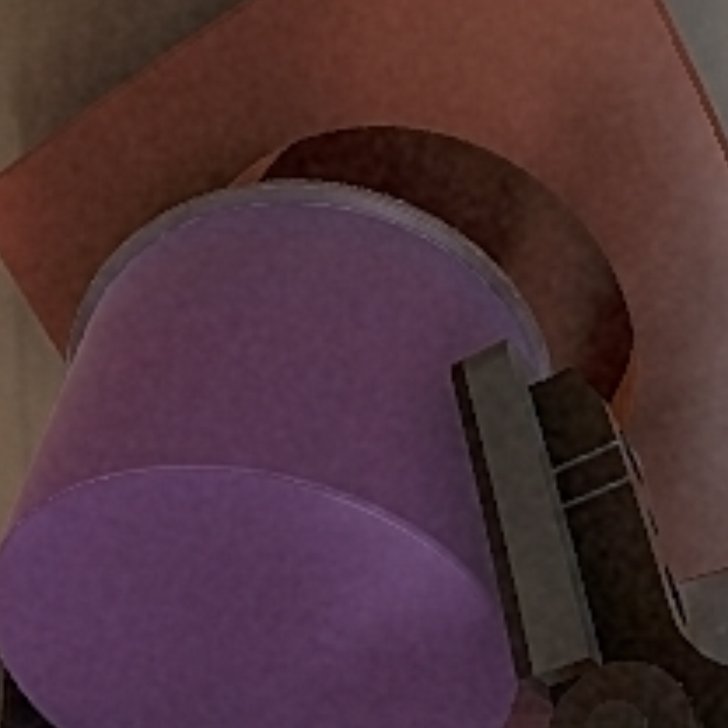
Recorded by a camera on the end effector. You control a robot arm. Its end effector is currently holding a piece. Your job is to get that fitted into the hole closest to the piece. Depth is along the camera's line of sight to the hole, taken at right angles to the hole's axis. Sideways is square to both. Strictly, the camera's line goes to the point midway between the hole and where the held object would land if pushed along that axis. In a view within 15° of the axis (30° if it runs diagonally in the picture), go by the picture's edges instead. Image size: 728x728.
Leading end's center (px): (306, 411)
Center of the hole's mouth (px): (392, 367)
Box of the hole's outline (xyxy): [175, 126, 635, 560]
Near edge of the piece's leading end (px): (426, 208)
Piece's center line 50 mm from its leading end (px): (245, 663)
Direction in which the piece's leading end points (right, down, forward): [0.18, -0.52, 0.84]
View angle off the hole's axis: 30 degrees
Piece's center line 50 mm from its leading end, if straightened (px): (156, 622)
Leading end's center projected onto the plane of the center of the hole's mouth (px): (332, 373)
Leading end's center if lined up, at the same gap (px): (370, 405)
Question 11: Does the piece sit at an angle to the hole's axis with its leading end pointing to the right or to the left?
Left
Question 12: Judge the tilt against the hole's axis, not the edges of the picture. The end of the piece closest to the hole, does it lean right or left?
It leans left.
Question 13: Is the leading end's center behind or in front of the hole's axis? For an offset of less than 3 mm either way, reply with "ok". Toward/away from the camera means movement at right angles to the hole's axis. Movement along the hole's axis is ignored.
Behind
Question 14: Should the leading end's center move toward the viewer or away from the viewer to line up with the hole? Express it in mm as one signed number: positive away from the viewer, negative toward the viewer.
-7.1
